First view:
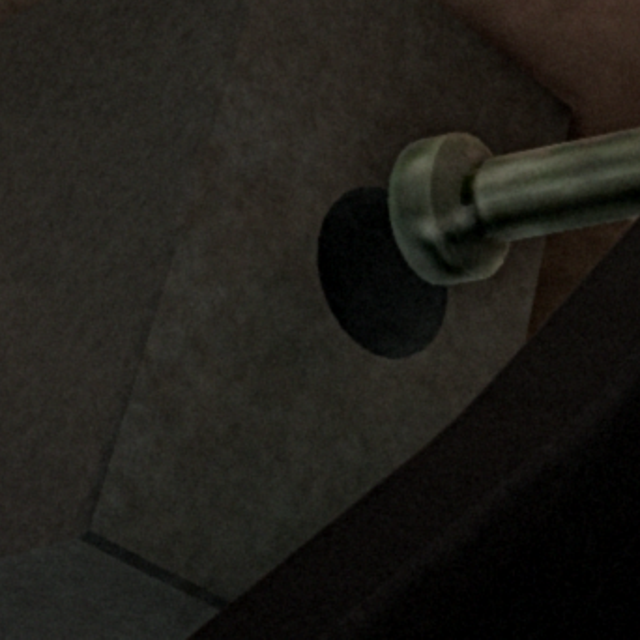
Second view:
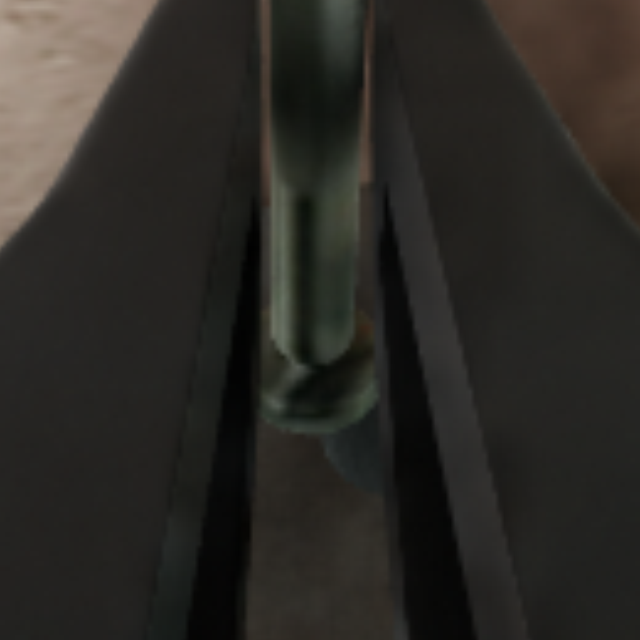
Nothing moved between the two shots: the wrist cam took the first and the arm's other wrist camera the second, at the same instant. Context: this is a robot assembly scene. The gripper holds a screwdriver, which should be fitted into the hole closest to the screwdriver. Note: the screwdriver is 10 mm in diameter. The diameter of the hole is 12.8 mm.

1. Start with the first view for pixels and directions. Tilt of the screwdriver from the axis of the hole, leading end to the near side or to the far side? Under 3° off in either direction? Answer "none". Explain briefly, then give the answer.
If it were straight, the screwdriver would be seen about 47° from end-on
It's seen about 57° from end-on
Its tail end leans 57 - 47 = 10° to the far side, so its leading end points to the near side
=> Near side
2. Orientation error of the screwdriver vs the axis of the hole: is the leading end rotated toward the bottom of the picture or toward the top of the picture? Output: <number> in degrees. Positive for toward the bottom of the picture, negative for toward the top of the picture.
-7
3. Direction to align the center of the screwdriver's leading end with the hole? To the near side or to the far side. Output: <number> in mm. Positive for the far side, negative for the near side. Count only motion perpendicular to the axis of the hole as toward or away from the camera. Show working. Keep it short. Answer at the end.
The first view: leading end at (422, 214), hole at (384, 272)
The second view: leading end at (311, 383), hole at (404, 422)
Let g be the gap along the axis, d the offset away from the first view's camera, and s the offset downward in the first view
s ≈ -3.0 mm
In the first view it looks 3.7 mm out along the axis: 0.72 g + 0.7 d + 0.01 s = 3.7
In the second view it looks -5.7 mm across the axis (right is positive): 0.77 d + 0.64 s = -5.7
Solving: g = 10.0 mm, d = -4.9 mm
=> +4.9
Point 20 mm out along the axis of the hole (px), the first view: (587, 203)
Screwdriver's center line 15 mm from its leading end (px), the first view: (611, 177)
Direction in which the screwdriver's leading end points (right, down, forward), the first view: [-0.88, 0.18, 0.43]
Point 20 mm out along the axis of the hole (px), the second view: (361, 273)
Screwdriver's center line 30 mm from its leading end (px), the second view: (316, 98)
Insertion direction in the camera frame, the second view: [0.22, 0.59, 0.78]
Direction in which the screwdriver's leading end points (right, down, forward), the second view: [0.03, 0.64, 0.77]
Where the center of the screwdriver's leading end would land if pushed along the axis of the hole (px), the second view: (335, 451)
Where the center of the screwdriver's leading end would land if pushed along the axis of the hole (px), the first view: (325, 248)
